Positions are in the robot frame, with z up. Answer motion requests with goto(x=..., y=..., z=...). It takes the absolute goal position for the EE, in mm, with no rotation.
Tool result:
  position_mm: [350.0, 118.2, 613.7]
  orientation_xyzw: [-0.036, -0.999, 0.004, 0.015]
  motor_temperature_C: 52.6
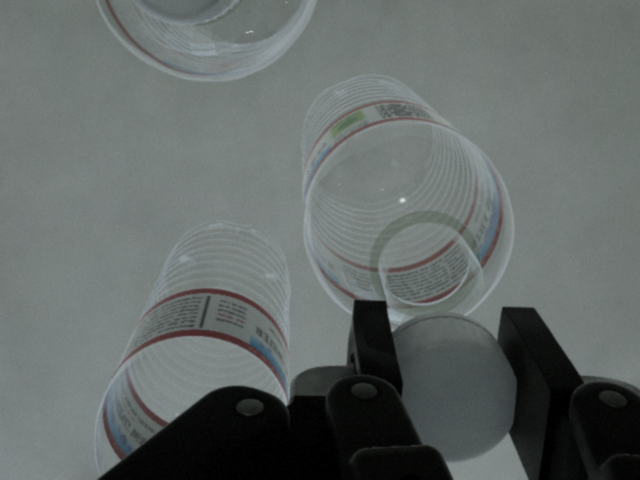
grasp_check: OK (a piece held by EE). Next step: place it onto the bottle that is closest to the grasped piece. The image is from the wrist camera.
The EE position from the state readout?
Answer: [350.0, 118.2, 613.7]
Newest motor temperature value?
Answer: 52.6 C
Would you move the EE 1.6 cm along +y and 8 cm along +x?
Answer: goto(x=430.0, y=134.2, z=613.7)
